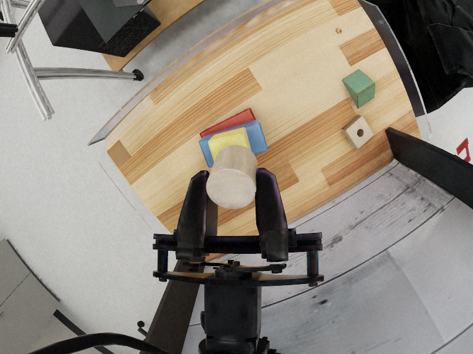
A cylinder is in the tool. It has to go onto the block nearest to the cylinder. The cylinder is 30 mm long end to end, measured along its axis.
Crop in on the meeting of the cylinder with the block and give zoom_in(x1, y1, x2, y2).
zoom_in(180, 100, 290, 210)
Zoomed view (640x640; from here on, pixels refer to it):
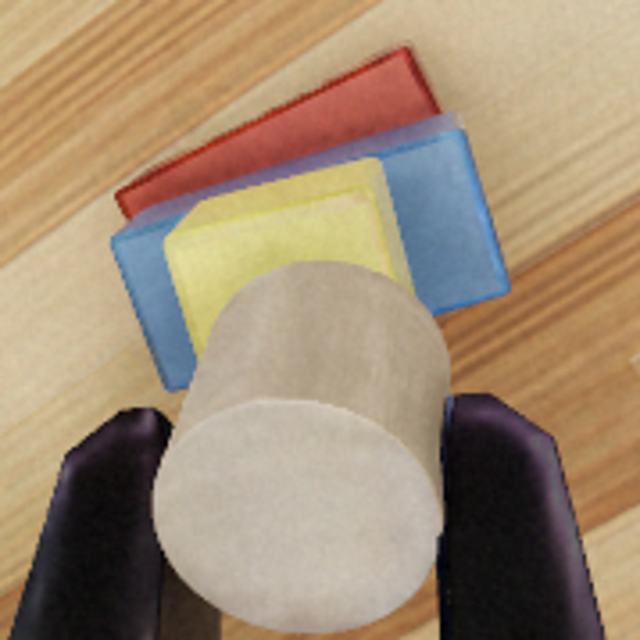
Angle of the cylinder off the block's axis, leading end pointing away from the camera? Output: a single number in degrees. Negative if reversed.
-12.3
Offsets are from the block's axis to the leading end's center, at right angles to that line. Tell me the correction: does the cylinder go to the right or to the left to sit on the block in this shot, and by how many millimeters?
To the left, 7 millimeters
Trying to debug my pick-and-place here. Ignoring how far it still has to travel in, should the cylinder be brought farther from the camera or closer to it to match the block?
Farther
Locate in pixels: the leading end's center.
(327, 369)
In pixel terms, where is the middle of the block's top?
(291, 312)
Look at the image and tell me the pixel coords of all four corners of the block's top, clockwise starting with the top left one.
(158, 240), (372, 185), (423, 384), (216, 431)
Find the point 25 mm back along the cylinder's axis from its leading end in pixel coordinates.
(301, 496)
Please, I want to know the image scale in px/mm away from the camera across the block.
7.0
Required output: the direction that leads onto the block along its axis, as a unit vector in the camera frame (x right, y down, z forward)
[0.07, -0.36, 0.93]
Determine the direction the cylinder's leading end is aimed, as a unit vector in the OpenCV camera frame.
[0.10, -0.55, 0.83]
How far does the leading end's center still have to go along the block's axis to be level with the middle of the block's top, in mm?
28 mm
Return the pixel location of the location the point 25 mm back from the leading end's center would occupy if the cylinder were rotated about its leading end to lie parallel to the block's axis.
(308, 448)
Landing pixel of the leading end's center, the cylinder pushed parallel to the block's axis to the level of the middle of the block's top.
(343, 306)
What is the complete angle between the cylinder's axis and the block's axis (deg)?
12.5 degrees
